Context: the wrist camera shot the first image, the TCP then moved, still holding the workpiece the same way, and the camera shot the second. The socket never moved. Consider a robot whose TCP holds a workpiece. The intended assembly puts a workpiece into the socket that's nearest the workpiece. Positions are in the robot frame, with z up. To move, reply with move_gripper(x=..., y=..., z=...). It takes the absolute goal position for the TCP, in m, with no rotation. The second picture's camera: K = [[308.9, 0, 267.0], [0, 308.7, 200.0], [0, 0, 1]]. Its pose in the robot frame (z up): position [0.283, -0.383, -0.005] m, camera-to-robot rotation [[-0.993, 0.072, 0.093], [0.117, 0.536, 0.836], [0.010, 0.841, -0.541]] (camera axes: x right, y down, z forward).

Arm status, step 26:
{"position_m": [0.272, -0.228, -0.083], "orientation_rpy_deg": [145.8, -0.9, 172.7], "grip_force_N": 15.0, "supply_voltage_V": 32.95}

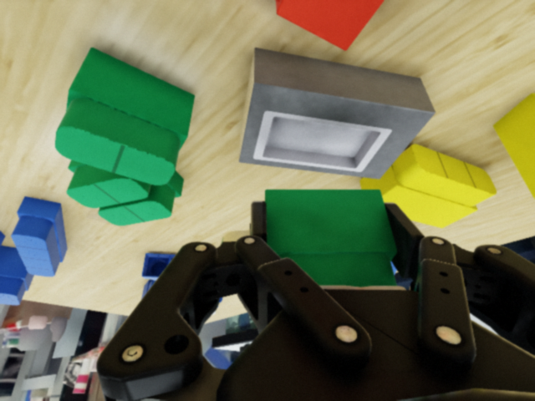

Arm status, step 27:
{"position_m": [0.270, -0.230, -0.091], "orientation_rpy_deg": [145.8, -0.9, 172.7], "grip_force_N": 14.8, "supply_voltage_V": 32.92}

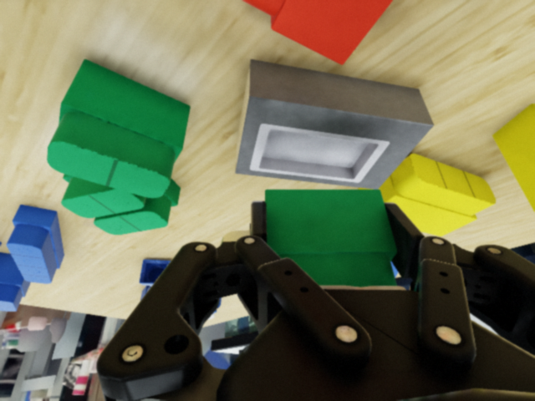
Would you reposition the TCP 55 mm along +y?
move_gripper(x=0.270, y=-0.175, z=-0.091)
